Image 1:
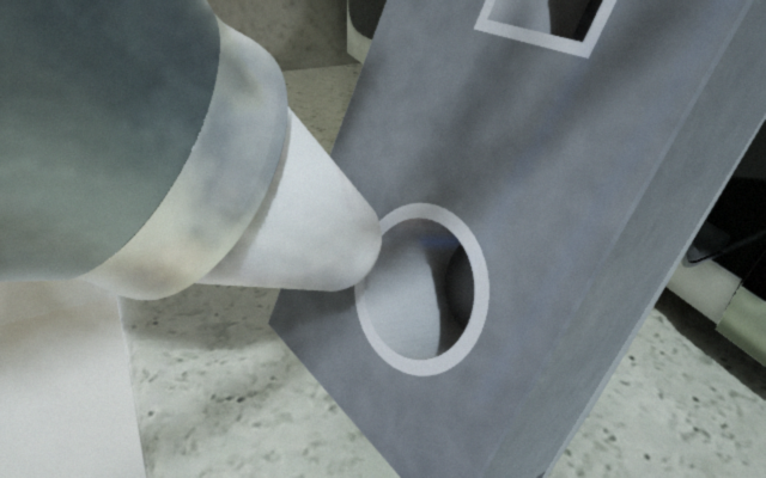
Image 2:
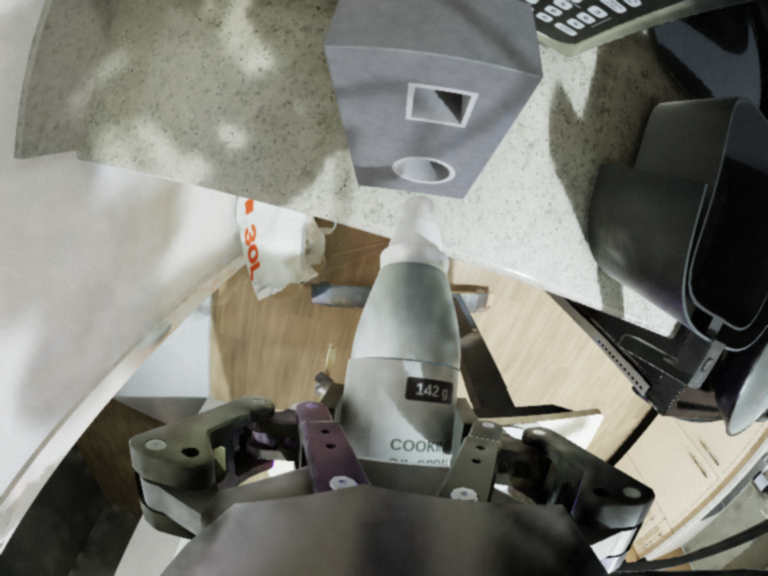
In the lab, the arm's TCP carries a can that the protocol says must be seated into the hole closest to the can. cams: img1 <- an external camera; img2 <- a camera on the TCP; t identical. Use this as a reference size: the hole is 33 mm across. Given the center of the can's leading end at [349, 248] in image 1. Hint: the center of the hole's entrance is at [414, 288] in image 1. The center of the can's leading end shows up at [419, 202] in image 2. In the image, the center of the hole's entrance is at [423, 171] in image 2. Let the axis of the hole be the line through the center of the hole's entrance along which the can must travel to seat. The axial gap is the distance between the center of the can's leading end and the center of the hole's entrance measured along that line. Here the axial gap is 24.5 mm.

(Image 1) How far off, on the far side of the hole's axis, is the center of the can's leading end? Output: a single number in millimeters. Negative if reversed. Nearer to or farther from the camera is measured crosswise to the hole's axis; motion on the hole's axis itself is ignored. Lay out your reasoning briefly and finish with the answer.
Image 1: leading end at [349, 248], hole at [414, 288]
Image 2: leading end at [419, 202], hole at [423, 171]
Let g be the gap along the axis, d the offset away from image 1's camera, and s the offset downward in image 1
s ≈ -8.1 mm
In image 1 it looks 12.2 mm out along the axis: 0.63 g + 0.77 d + 0.04 s = 12.2
In image 2 it looks 18.6 mm out along the axis: 0.91 g + 0.18 d + 0.37 s = 18.6
Solving: g = 24.5 mm, d = -3.8 mm
Answer: -3.8
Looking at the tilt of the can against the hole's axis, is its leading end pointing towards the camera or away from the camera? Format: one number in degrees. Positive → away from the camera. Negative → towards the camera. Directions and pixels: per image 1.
9
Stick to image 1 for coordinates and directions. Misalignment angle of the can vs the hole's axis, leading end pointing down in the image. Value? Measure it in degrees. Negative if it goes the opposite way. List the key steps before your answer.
Leading end at [349, 248]
50 mm back along its center line: [91, 118]
If it were straight, that would be at [43, 230]
The difference has a component of 107.7 px up in the image
At about 8.51 px/mm, that's 107.7 / 8.51 = 12.7 mm
Its tail end leans asin(12.7 / 50) = 15° that way, so its leading end points down in the image
Answer: 15
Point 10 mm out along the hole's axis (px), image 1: [385, 288]
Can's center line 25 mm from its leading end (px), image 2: [416, 239]
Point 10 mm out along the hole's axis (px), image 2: [422, 185]
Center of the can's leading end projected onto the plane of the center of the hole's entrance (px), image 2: [423, 165]
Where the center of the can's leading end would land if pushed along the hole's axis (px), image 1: [427, 253]
